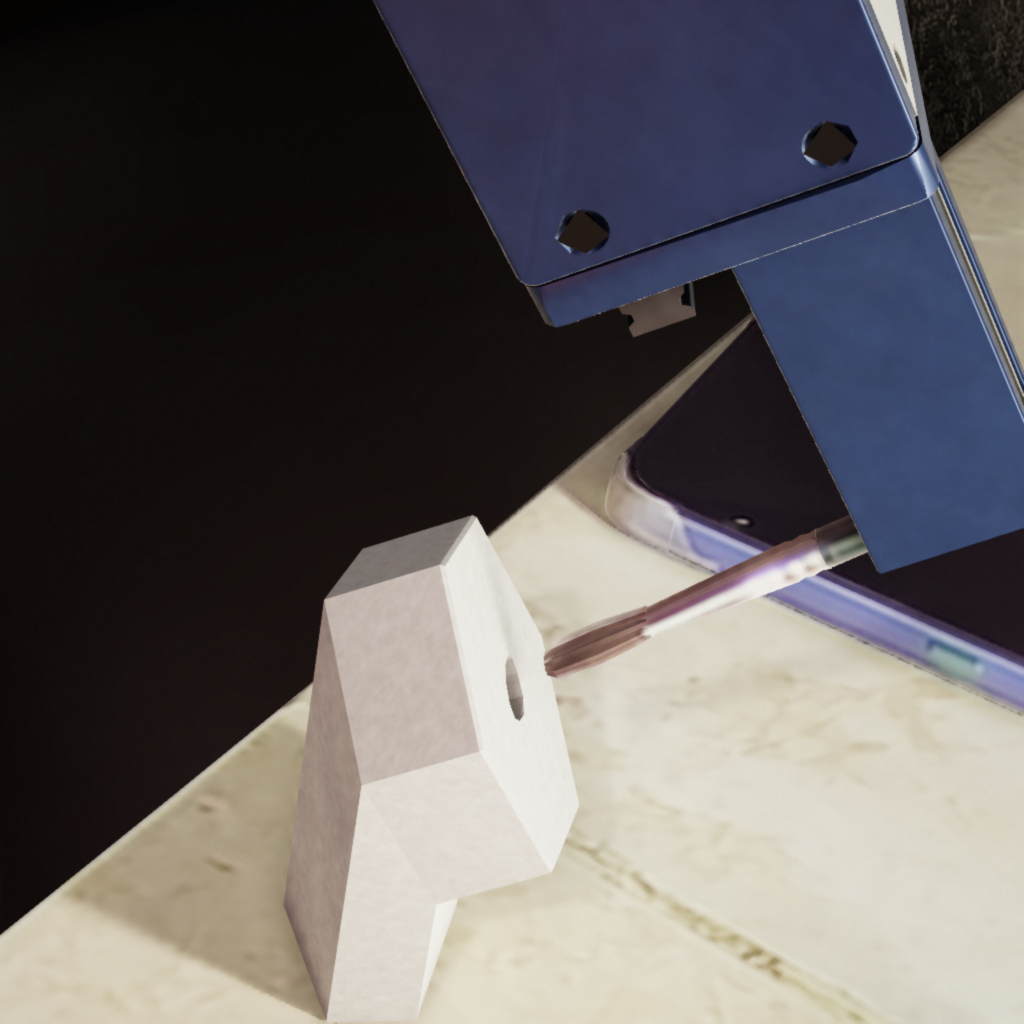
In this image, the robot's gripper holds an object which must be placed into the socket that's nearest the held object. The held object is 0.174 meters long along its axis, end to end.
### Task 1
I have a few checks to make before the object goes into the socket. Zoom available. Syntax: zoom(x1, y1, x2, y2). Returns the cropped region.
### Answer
zoom(500, 560, 750, 810)
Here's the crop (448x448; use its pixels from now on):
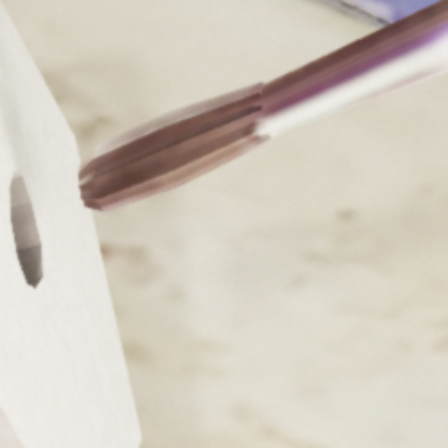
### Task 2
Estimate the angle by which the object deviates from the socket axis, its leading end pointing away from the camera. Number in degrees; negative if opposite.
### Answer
6
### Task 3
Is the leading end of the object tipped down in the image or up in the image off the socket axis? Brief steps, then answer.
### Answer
Leading end at [83, 186]
20 mm back along its center line: [301, 94]
If it were straight, that would be at [316, 118]
The difference has a component of 26.9 px up in the image
At about 12.5 px/mm, that's 26.9 / 12.5 = 2.2 mm
Its rear end leans asin(2.2 / 20) = 6° that way, so its leading end points down in the image
Answer: down
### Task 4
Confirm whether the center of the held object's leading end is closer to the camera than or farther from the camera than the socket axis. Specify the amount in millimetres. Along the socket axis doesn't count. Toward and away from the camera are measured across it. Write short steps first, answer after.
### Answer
Leading end at [83, 186], socket at [26, 232]
Gap along the axis ≈ 4.8 mm
Pushed straight in, it lands at [28, 202]
Its miss has a component of 10.2 px farther from the camera
Scale that way ≈ 2.96 px/mm
Offset = 10.2 / 2.96 = 3.4 mm
Answer: farther, 3.4 mm
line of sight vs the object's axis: 71°
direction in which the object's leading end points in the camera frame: [-0.87, 0.38, 0.32]
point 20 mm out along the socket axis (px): [259, 164]
